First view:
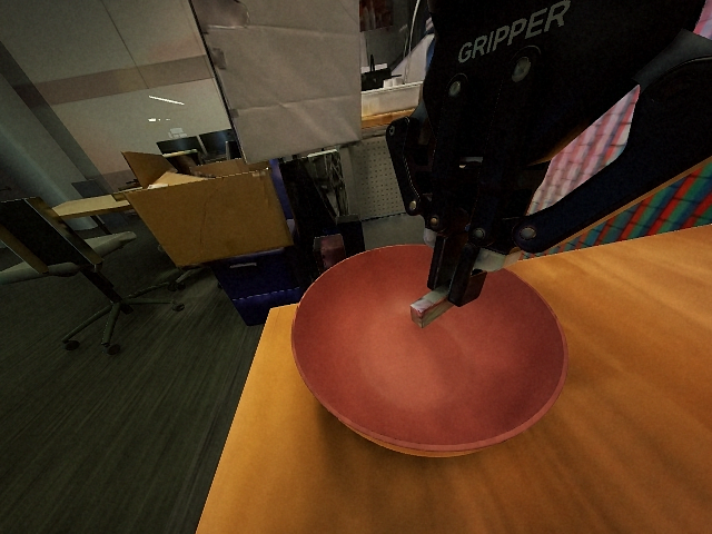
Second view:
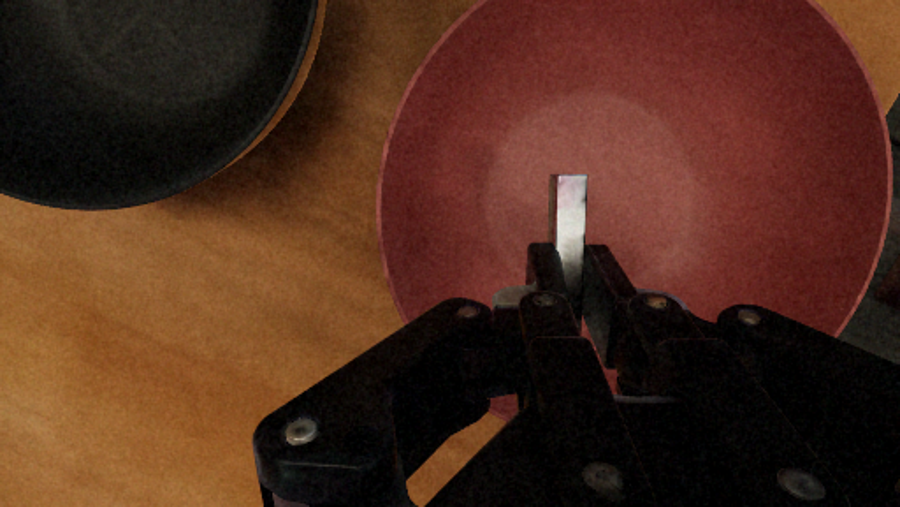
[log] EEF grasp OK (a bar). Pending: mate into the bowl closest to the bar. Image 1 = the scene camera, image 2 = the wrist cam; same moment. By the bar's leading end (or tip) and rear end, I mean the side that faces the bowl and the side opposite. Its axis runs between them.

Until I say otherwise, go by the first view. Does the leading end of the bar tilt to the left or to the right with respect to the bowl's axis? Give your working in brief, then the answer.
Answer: Leading end at x=449, y=301
10 mm back along its center line: x=449, y=289
If it were straight, that would be at x=450, y=289
The difference has a component of 1.2 px to the left
At about 1.76 px/mm, that's 1.2 / 1.76 = 0.7 mm
Its rear end leans asin(0.7 / 10) = 4° that way, so its leading end points to the right
Answer: right
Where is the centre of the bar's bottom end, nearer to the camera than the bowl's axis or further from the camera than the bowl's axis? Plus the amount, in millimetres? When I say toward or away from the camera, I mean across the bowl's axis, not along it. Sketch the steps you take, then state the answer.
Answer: The first view: leading end at x=449, y=301, bowl at x=408, y=300
The second view: leading end at x=560, y=262, bowl at x=628, y=217
Let g be the gap along the axis, d the offset away from the first view's camera, and s the offset to the right in the first view
s ≈ 26.5 mm
In the first view it looks -0.2 mm out along the axis: 0.73 g + 0.68 d - 0.08 s = -0.2
In the second view it looks -12.3 mm out along the axis: 0.31 g + 0.87 d - 0.39 s = -12.3
Solving: g = 7.1 mm, d = -4.8 mm
Answer: 4.8 mm nearer
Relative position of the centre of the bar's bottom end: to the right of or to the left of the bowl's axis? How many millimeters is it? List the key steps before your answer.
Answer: Leading end at x=449, y=301, bowl at x=408, y=300
Gap along the axis ≈ 6.9 mm
Pushed straight in, it lands at x=448, y=308
Its miss has a component of 40.6 px to the right
Scale that way ≈ 1.53 px/mm
Offset = 40.6 / 1.53 = 26.5 mm
Answer: 26.5 mm right
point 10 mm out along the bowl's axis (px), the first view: x=407, y=289
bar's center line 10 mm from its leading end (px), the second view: x=567, y=267
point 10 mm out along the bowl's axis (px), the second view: x=637, y=222
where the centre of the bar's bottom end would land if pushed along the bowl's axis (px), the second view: x=557, y=257
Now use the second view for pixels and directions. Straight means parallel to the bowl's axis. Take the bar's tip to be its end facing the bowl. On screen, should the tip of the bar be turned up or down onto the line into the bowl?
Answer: up
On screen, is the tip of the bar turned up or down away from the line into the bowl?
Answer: down
